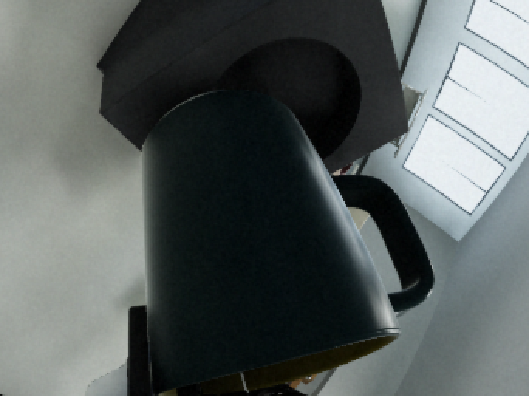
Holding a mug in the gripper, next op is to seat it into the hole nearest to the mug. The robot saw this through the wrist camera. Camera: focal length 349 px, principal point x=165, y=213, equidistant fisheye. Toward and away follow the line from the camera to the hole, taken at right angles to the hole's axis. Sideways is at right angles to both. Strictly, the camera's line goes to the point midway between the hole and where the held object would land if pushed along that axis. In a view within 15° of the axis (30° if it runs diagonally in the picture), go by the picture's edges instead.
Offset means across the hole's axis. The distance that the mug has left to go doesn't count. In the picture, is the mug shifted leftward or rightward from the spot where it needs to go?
It's shifted leftward.
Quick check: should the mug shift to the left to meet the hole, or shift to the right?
It should shift to the right.
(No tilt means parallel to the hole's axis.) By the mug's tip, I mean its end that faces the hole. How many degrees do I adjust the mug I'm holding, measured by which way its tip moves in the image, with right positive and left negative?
-2°
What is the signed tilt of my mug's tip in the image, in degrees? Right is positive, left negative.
2°
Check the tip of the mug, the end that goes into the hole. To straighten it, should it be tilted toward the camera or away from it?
Away from it
